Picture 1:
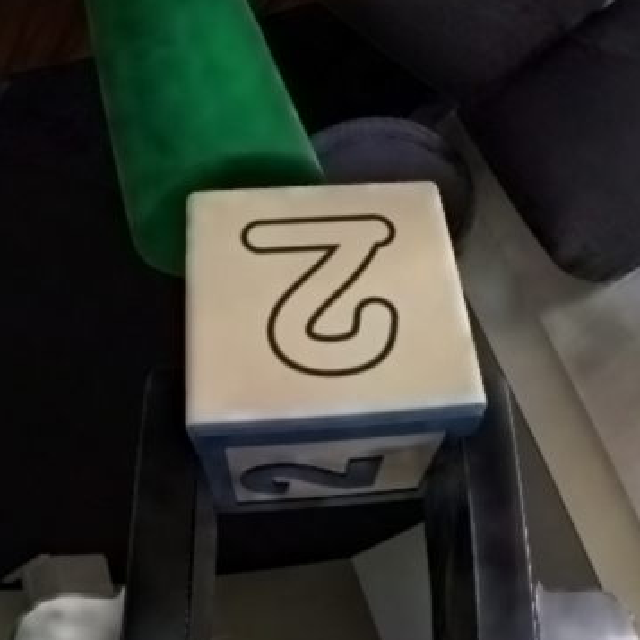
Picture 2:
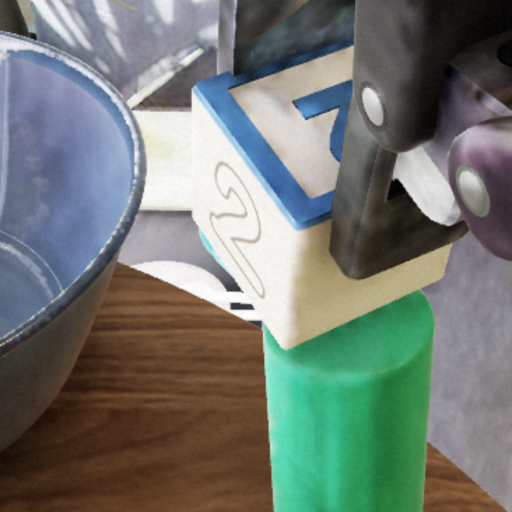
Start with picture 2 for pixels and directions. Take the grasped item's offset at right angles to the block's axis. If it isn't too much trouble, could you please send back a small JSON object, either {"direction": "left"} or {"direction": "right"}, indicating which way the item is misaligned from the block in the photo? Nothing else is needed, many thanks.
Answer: {"direction": "left"}

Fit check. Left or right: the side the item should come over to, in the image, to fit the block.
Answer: Right

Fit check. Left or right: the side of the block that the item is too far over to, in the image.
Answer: Left

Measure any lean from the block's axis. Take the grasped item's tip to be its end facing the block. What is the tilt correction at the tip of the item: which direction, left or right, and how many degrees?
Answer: Right, 6.2°

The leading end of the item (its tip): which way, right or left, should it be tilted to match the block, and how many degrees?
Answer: Right, 6.2°

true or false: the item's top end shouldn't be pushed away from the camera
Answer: false

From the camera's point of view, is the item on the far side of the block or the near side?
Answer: The far side

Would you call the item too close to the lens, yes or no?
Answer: No
